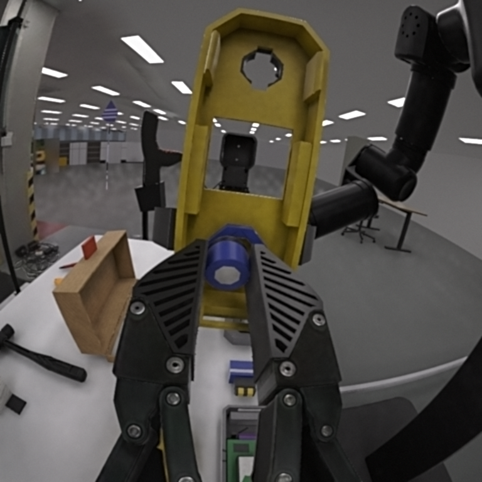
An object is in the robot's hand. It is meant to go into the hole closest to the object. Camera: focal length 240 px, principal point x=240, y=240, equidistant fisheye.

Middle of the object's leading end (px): x=226, y=250
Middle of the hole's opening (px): x=236, y=256
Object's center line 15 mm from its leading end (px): x=227, y=269
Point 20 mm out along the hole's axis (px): x=237, y=270
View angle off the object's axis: 39°
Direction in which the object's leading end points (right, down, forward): [-0.05, -0.60, 0.80]
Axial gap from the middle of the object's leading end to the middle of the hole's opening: 10.3 mm
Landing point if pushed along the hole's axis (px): x=226, y=244
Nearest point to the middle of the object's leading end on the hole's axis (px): x=236, y=263
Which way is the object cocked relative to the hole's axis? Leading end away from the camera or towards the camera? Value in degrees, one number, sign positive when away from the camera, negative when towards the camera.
-20
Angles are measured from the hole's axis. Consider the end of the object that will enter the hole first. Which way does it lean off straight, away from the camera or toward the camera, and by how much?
Toward the camera, 20°
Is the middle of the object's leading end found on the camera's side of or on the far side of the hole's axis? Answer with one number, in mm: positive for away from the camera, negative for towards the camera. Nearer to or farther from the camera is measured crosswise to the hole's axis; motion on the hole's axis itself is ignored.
-8.2
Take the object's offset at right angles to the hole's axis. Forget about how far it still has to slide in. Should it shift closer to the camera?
No
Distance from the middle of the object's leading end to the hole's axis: 9.5 mm
